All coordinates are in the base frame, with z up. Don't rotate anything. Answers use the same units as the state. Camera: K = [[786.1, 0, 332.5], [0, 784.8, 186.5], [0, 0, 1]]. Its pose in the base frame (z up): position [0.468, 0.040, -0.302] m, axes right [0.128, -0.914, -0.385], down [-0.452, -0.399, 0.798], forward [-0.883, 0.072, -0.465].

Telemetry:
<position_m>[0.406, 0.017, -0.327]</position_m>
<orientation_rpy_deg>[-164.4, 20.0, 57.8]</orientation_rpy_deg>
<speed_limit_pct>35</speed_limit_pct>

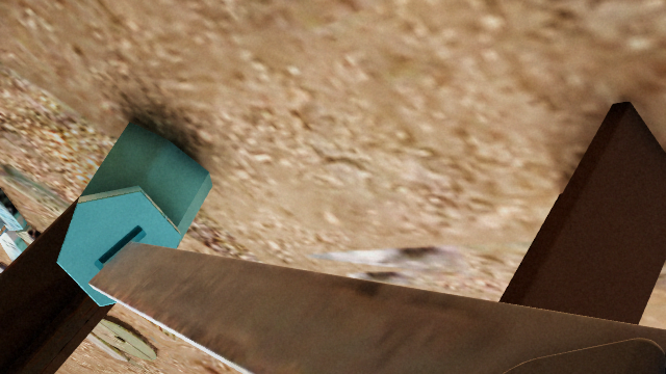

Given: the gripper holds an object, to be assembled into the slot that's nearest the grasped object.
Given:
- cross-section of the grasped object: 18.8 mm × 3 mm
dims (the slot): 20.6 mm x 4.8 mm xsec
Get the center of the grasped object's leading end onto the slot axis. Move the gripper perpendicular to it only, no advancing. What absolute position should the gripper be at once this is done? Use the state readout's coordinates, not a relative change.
[0.406, 0.015, -0.329]
